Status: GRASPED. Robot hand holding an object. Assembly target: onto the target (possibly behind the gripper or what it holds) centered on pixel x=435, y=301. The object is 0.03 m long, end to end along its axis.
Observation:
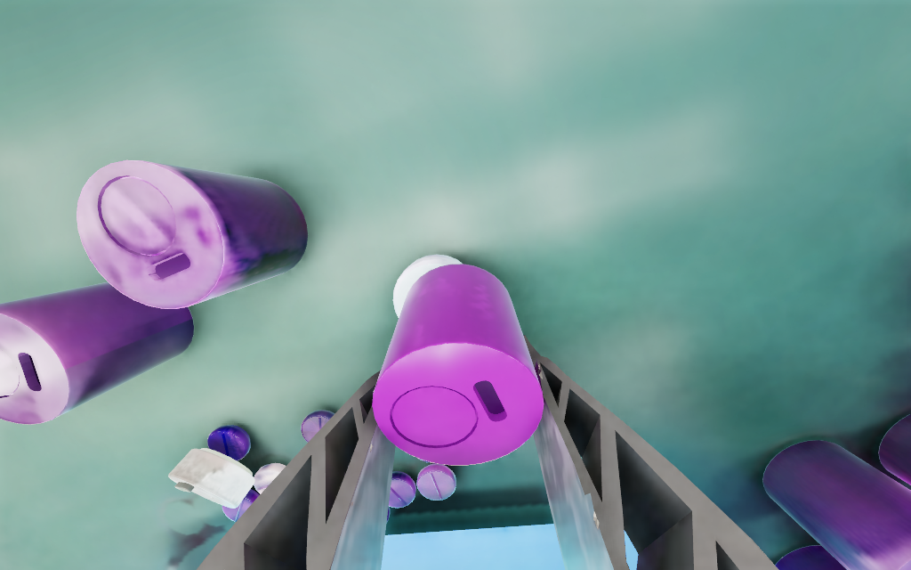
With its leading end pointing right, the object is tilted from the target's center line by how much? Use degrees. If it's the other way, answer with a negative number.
-3
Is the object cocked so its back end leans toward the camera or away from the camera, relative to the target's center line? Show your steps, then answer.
If it were straight, the object would be seen about 20° from end-on
It's seen about 31° from end-on
Its back end leans 31 - 20 = 11° away from the camera, so its leading end points toward the camera
Final answer: away
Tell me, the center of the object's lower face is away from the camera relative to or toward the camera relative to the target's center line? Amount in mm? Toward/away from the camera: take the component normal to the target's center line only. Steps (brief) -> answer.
Leading end at (458,313), target at (435,301)
Gap along the axis ≈ 4.6 mm
Pushed straight on, it lands at (458,307)
Its miss has a component of 2.2 px away from the camera
Scale that way ≈ 3.55 px/mm
Offset = 2.2 / 3.55 = 0.6 mm
Final answer: away, 0.6 mm
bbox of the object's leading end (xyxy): [404, 263, 512, 356]
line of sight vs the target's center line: 19°
